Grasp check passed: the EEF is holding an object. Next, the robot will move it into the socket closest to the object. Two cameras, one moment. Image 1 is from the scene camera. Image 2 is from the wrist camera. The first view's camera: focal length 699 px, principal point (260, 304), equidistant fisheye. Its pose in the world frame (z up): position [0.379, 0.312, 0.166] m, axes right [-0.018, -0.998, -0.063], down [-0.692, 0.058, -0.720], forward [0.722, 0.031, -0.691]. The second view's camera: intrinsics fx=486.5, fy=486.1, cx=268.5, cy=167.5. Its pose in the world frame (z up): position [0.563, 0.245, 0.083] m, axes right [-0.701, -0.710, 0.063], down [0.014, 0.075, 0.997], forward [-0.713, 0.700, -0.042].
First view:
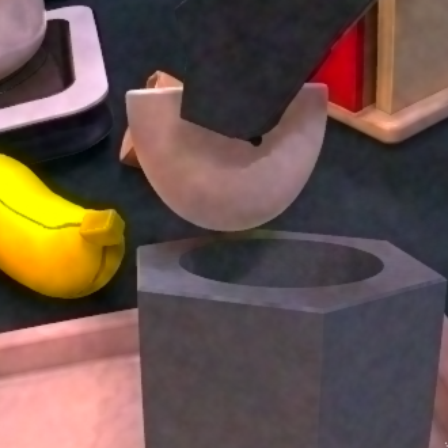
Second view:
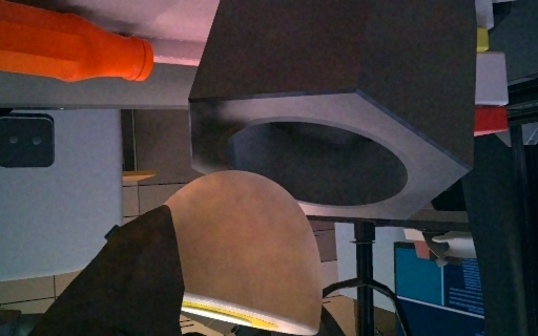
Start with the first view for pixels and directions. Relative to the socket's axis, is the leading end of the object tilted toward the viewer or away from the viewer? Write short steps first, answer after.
Leading end at (231, 228)
10 mm back along its center line: (229, 180)
If it were straight, that would be at (231, 180)
The difference has a component of 0.2 px toward the viewer
At about 0.64 px/mm, that's 0.2 / 0.64 = 0.3 mm
Its tail end leans asin(0.3 / 10) = 2° that way, so its leading end points away from the viewer
So: Away
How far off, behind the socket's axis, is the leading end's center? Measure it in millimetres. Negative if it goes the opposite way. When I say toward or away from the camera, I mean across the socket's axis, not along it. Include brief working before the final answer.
The first view: leading end at (231, 228), socket at (281, 259)
The second view: leading end at (251, 177), socket at (313, 169)
Let g be the gap along the axis, d the offset away from the first view's camera, and s the offset to the right in the first view
s ≈ -9.9 mm
In the first view it looks 6.0 mm out along the axis: 0.97 g + 0.23 d + 0.01 s = 6.0
In the second view it looks -13.0 mm across the axis (right is positive): -0.68 d + 0.74 s = -13.0
Solving: g = 4.3 mm, d = 8.3 mm
So: 8.3
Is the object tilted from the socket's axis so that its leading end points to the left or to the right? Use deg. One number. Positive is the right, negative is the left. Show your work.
Leading end at (231, 228)
10 mm back along its center line: (229, 180)
If it were straight, that would be at (231, 180)
The difference has a component of 2.0 px to the left
At about 5.01 px/mm, that's 2.0 / 5.01 = 0.4 mm
Its tail end leans asin(0.4 / 10) = 2° that way, so its leading end points to the right
So: 2
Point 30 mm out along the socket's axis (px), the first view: (284, 102)
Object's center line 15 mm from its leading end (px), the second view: (234, 244)
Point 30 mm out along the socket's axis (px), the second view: (288, 309)
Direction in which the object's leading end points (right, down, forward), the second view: [0.21, -0.91, 0.37]
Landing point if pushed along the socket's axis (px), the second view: (255, 160)
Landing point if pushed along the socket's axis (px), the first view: (231, 249)
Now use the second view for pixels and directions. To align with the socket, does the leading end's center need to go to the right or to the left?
Right
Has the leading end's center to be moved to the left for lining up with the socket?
No
